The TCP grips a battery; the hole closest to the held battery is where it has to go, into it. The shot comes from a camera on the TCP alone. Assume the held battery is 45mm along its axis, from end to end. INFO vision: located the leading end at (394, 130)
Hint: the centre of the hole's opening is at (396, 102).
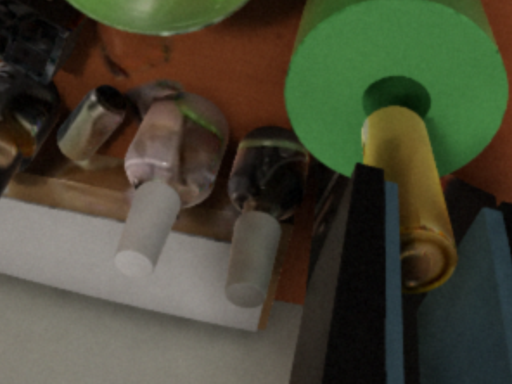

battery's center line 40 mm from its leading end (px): (410, 244)
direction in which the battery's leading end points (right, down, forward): [-0.06, -0.58, 0.81]
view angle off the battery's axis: 28°

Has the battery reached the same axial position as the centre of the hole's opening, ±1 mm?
no
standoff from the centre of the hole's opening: 17.6 mm
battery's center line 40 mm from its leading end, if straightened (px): (398, 269)
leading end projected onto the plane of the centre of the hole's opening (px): (392, 89)

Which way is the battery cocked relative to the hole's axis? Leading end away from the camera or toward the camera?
away

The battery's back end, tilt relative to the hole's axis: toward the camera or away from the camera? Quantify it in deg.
toward, 8°

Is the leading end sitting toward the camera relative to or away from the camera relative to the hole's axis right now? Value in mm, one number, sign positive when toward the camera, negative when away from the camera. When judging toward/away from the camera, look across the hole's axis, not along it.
3.8

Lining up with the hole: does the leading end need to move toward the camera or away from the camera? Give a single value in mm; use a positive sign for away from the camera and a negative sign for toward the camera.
3.8
